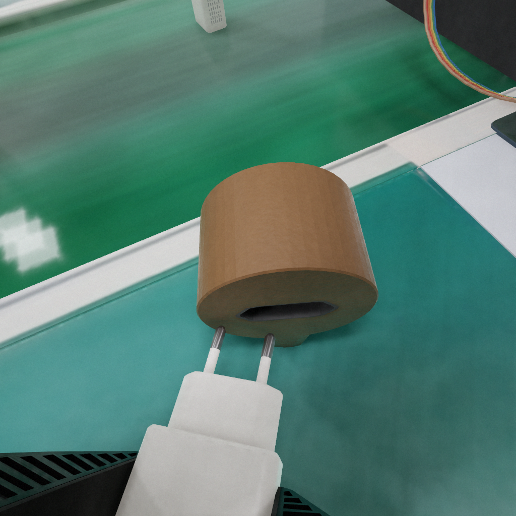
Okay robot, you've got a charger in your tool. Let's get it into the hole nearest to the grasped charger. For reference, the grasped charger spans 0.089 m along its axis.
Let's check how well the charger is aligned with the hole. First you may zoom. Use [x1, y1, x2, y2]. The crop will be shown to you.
[150, 206, 460, 516]
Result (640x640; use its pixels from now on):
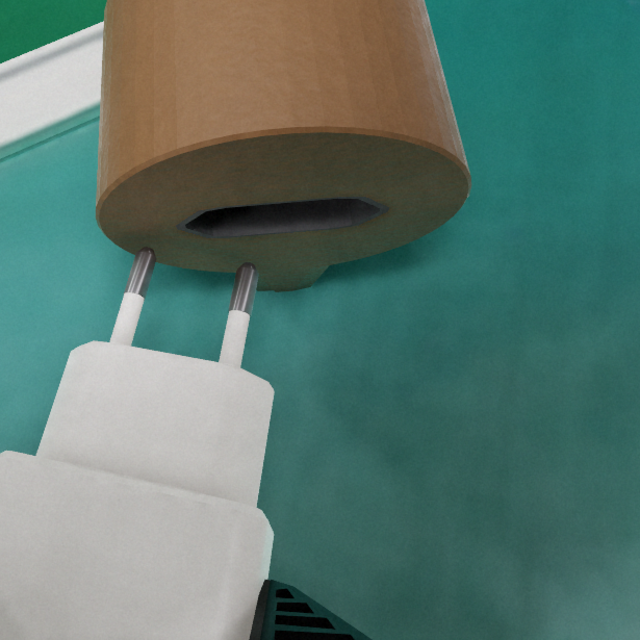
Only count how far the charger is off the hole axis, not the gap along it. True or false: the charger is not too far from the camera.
False
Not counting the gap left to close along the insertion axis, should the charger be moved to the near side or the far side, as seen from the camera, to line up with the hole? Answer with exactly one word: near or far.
near
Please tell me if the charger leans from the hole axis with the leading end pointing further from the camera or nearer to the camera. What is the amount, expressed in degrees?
6.4 deg further
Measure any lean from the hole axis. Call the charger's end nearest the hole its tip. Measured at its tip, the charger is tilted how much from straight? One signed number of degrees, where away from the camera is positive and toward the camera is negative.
+6.4°
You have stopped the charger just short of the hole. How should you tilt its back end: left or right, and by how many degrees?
Right, 14.6°
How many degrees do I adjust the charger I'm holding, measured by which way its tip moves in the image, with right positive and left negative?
-14.6°
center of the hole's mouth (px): (281, 218)
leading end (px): (197, 256)
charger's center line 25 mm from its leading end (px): (161, 403)
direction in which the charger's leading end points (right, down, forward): [0.20, -0.79, 0.58]
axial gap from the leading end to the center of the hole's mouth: 5 mm
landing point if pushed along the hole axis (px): (196, 229)
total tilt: 15.9 deg
